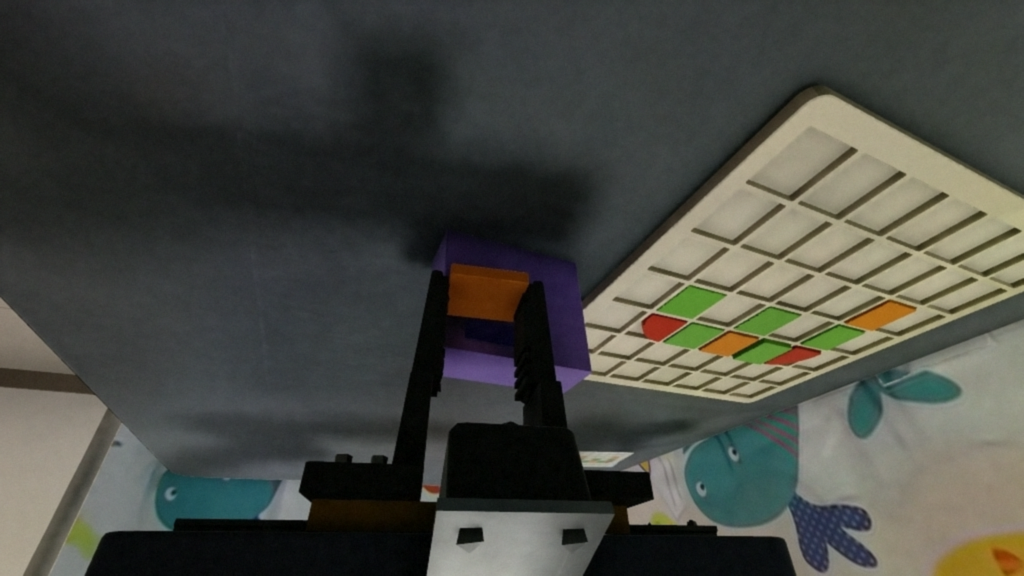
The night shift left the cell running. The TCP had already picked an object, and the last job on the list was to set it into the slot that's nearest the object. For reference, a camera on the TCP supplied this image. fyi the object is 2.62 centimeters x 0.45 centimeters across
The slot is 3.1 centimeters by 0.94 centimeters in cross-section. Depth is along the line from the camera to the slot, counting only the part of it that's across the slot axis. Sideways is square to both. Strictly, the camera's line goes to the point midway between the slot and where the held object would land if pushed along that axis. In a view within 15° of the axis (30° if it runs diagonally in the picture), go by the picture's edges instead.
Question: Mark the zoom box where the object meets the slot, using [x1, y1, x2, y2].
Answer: [320, 210, 580, 470]
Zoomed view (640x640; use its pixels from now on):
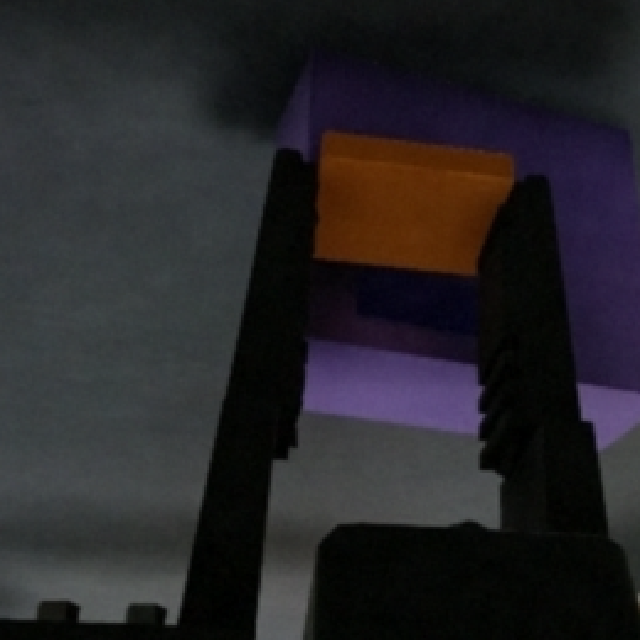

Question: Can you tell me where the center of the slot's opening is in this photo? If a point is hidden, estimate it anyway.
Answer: (447, 306)

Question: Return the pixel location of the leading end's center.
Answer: (393, 255)

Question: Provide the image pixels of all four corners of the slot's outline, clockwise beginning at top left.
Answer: (358, 263), (531, 297), (534, 347), (356, 315)

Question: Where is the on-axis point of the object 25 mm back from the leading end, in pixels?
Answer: (418, 160)

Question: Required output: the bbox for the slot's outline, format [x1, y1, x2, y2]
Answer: [356, 263, 534, 347]

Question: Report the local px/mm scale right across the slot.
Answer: 6.1

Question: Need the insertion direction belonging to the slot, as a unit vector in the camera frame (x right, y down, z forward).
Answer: [-0.40, 0.54, 0.74]

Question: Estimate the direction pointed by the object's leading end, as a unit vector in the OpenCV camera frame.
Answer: [-0.20, 0.56, 0.80]

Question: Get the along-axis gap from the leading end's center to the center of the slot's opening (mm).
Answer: 8.5 mm

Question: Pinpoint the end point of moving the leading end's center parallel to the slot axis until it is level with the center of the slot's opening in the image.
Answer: (374, 281)

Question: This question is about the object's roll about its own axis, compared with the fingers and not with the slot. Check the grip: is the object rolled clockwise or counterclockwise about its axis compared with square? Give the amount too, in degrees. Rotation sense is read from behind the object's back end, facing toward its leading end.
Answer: clockwise, 0.9°

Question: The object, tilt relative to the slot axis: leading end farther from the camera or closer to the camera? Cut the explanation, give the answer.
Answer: farther

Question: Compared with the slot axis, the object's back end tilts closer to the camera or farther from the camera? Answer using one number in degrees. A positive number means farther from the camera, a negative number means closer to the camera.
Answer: -7.2

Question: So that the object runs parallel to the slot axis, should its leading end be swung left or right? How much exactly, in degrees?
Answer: left, 10.1°

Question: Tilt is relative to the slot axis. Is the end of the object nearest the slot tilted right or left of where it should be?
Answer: right

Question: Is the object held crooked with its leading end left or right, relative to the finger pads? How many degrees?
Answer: 0.0°

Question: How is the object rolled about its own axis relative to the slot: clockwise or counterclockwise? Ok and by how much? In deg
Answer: clockwise, 1.9°
